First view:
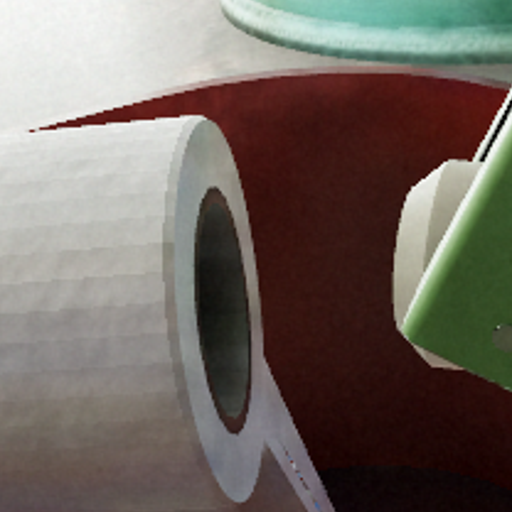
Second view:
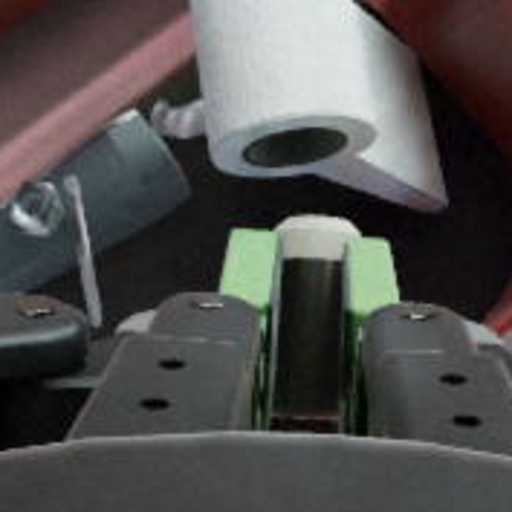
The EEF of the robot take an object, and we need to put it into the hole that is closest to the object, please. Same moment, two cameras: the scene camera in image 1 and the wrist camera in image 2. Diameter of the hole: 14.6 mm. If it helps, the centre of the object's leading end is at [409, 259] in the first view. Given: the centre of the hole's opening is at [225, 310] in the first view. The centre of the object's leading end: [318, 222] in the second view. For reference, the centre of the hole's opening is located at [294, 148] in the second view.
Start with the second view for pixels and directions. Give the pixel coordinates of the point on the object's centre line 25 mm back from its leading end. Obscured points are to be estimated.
[308, 386]

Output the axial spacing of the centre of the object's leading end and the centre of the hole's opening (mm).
13.1 mm

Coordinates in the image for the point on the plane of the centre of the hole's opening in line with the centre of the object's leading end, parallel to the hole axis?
[304, 142]

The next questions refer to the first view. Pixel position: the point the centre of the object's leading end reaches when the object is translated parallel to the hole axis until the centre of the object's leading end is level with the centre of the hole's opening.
[223, 275]

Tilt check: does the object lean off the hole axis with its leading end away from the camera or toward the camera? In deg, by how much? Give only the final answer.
Away, 8°

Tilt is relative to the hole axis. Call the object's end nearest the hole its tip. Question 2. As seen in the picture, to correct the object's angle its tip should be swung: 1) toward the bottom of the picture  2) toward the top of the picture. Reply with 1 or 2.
1

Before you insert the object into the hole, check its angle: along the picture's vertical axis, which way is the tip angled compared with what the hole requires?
Up

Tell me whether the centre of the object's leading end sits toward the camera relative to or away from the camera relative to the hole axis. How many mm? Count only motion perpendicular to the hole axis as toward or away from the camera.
Away, 0.5 mm

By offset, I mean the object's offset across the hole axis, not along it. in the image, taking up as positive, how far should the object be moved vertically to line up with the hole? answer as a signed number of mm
-2.4 mm

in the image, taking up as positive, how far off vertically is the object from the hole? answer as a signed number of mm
+2.4 mm

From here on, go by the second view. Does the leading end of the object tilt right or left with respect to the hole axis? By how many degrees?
Right, 12°

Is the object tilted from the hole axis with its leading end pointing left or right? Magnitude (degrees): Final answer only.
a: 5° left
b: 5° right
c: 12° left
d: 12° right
d

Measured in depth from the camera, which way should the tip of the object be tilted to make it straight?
Away from the camera
